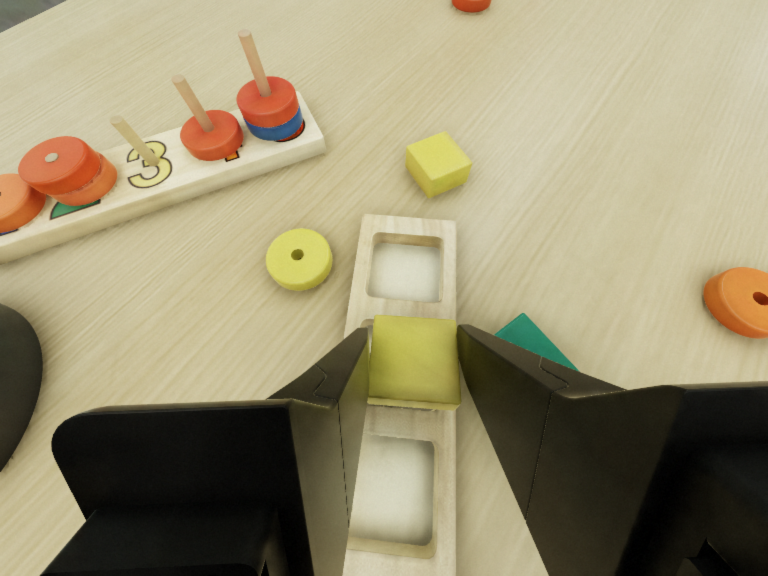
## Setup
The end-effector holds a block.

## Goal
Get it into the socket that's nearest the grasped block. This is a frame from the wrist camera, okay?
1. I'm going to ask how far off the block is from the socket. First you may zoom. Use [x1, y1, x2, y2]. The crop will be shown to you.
[300, 260, 530, 490]
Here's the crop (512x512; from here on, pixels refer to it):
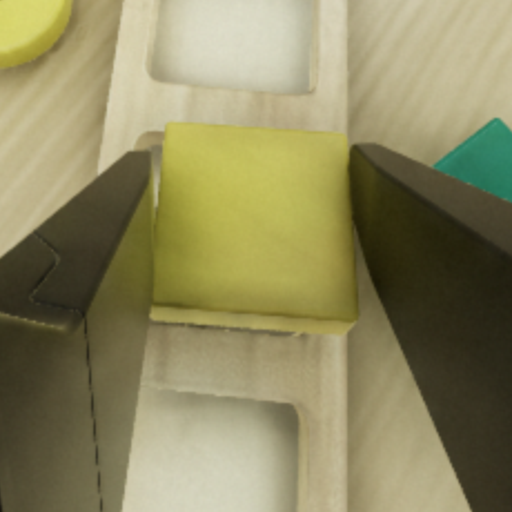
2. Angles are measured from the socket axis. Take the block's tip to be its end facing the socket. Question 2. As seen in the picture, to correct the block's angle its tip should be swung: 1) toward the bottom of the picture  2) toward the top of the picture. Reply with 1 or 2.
2
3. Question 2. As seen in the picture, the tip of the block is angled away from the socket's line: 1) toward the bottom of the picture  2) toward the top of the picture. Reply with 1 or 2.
1
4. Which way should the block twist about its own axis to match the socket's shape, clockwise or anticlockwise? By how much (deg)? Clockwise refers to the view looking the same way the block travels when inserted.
2° clockwise
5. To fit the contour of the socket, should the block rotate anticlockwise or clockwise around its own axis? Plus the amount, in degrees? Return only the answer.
2° clockwise
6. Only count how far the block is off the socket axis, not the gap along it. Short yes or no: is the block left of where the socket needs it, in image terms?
No
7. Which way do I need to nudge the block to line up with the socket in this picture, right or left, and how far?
Left, 4.7 mm
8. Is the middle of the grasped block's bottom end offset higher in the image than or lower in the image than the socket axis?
lower
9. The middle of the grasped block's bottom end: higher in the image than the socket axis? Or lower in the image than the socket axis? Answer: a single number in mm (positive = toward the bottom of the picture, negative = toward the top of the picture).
4.7
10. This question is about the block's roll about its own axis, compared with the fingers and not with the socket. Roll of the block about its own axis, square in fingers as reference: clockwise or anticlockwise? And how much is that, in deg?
6° clockwise
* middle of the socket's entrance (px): (218, 227)
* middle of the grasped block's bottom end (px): (249, 234)
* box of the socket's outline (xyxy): [109, 128, 316, 340]
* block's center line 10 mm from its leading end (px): (254, 212)
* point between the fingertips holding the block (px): (243, 177)
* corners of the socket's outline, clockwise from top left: (136, 128), (316, 145), (311, 340), (109, 318)
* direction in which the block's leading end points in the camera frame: [-0.01, 0.56, 0.83]
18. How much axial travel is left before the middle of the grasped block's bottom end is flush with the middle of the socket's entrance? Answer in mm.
Unclear from nearly end-on: probably 14 to 29 mm. A side view would help.
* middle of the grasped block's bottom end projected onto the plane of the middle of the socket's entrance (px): (241, 250)
